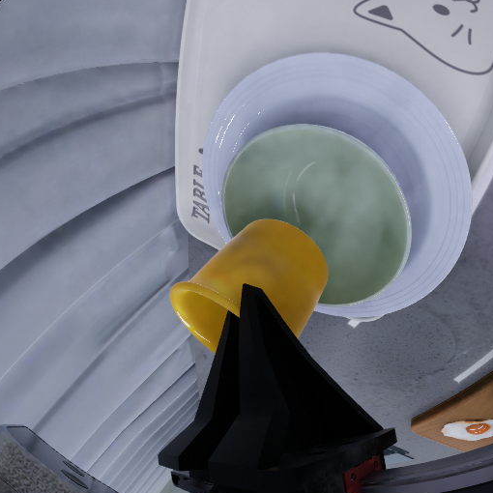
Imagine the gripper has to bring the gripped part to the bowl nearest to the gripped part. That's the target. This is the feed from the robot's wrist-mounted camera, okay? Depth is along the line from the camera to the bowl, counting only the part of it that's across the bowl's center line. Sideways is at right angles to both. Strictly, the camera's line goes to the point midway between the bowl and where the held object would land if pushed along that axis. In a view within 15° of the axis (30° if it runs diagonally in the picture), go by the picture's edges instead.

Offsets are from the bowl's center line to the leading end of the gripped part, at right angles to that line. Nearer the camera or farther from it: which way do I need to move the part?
Nearer the camera.
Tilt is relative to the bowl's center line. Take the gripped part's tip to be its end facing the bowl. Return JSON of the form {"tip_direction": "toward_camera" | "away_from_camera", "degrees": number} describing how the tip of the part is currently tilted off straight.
{"tip_direction": "toward_camera", "degrees": 6}
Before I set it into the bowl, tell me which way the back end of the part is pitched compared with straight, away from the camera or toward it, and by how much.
Away from the camera by 6°
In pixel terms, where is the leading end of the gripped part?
(283,259)
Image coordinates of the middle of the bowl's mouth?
(305,229)
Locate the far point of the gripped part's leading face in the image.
(265,280)
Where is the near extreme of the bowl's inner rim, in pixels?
(367,152)
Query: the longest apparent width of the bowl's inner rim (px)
196 px
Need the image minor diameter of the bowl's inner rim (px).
159 px
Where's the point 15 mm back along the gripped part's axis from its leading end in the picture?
(272,273)
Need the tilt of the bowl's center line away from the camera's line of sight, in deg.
36°
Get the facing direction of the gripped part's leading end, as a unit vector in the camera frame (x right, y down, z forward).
[0.51, -0.65, 0.57]
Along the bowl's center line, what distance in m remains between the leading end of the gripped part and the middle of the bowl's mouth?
0.012 m
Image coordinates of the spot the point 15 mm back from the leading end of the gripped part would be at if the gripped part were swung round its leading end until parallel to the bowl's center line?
(272,272)
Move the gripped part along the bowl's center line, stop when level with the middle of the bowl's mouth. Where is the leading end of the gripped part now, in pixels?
(290,251)
